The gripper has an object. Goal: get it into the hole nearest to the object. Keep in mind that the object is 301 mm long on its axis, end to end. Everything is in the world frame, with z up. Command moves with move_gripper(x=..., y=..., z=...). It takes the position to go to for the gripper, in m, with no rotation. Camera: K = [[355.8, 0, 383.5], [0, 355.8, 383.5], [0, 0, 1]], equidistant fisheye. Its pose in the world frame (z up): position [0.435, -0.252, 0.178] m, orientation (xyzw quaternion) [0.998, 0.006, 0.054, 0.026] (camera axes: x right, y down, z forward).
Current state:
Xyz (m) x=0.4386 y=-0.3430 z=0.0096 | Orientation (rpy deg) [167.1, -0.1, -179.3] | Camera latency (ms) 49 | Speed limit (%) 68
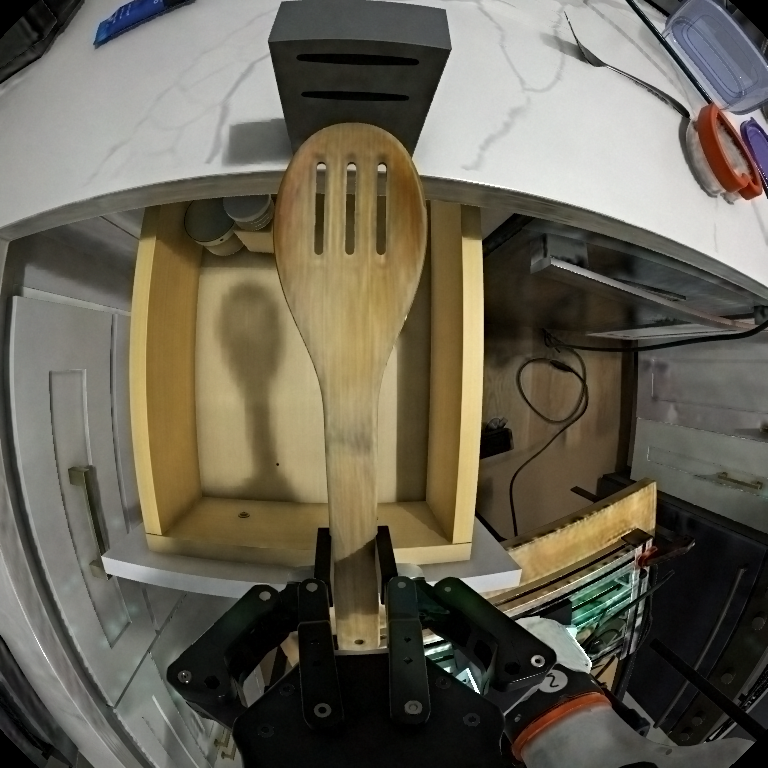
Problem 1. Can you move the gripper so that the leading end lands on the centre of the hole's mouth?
move_gripper(x=0.4383, y=-0.3268, z=0.0099)
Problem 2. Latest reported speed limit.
68%
